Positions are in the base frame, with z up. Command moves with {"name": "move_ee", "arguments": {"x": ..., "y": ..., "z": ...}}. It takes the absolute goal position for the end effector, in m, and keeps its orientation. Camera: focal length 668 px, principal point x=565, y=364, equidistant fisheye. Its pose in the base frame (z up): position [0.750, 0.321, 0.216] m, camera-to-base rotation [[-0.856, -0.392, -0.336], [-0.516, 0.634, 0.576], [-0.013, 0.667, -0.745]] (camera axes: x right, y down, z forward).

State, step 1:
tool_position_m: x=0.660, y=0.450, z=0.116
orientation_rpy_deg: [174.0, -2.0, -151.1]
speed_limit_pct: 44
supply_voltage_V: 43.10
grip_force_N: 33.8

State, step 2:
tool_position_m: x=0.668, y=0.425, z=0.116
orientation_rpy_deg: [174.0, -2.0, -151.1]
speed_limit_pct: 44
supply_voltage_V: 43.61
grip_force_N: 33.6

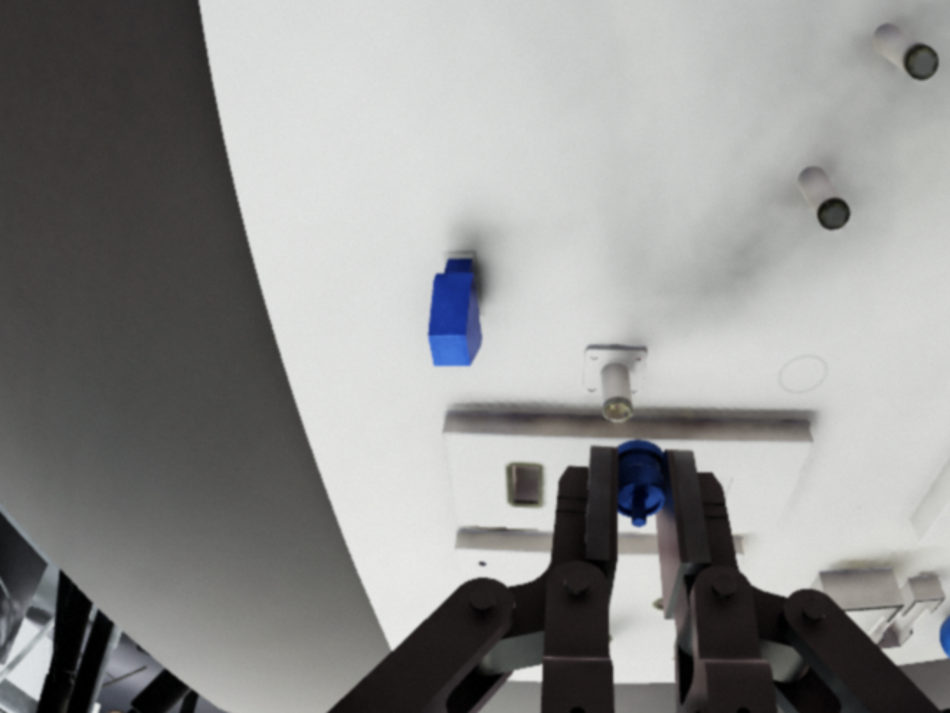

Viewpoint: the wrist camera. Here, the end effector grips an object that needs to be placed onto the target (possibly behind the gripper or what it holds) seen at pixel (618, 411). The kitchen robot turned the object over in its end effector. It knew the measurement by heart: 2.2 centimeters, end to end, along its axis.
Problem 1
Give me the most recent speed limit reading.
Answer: 44%
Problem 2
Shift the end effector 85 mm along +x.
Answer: {"name": "move_ee", "arguments": {"x": 0.753, "y": 0.425, "z": 0.116}}
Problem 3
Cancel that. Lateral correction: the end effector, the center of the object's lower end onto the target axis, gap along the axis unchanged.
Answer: {"name": "move_ee", "arguments": {"x": 0.673, "y": 0.425, "z": 0.116}}
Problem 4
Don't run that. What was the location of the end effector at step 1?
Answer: x=0.660, y=0.450, z=0.116
